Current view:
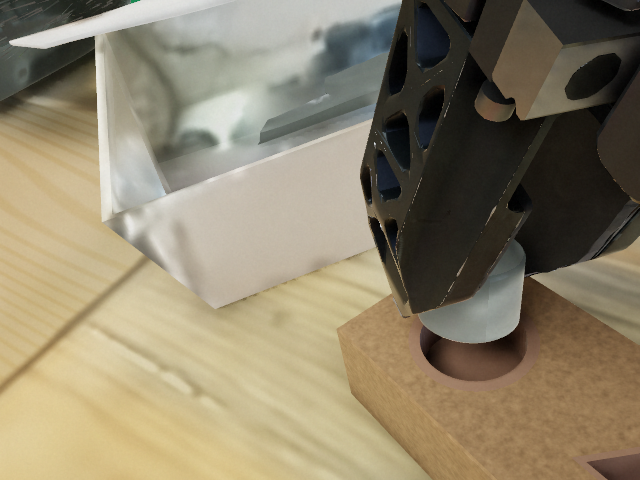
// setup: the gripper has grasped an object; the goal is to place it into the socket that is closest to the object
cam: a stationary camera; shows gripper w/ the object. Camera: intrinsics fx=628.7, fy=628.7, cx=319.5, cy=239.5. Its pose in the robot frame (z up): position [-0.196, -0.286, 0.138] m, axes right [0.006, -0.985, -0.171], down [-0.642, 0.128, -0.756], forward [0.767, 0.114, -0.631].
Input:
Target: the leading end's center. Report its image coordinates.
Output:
(467, 313)
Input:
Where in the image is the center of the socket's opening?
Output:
(472, 338)
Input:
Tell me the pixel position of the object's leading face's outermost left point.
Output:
(417, 310)
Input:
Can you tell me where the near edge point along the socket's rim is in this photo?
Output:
(474, 381)
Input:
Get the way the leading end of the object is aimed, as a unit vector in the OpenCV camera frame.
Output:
[0.07, 0.87, 0.48]
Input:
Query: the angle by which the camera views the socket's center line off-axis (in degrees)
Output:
41°
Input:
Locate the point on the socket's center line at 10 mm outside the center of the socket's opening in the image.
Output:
(471, 307)
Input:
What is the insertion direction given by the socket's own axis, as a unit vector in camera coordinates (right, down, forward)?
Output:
[0.17, 0.76, 0.63]
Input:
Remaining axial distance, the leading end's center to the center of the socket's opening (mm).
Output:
6.5 mm
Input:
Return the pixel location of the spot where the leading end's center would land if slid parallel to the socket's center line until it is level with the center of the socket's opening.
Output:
(468, 333)
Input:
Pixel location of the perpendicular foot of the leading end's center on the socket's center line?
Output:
(472, 318)
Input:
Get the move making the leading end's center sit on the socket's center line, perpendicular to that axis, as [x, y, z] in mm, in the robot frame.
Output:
[-1.6, -0.7, 0.0]
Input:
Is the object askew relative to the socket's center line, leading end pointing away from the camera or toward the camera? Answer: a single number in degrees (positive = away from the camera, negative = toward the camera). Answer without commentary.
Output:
-12
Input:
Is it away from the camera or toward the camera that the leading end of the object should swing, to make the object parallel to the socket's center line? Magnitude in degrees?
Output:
away, 12°
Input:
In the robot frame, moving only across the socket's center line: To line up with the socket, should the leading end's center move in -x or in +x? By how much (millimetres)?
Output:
-x, 1.6 mm
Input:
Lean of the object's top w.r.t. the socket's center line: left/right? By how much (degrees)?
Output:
right, 4°
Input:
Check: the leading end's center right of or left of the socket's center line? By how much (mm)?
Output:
left, 0.9 mm
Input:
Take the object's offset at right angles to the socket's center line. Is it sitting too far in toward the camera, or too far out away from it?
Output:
Too far out away from it
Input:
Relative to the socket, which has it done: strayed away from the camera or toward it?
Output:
away
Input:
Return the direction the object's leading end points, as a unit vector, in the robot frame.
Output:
[-0.19, 0.10, -0.98]
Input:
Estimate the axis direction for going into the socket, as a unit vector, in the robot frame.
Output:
[0.00, 0.00, -1.00]
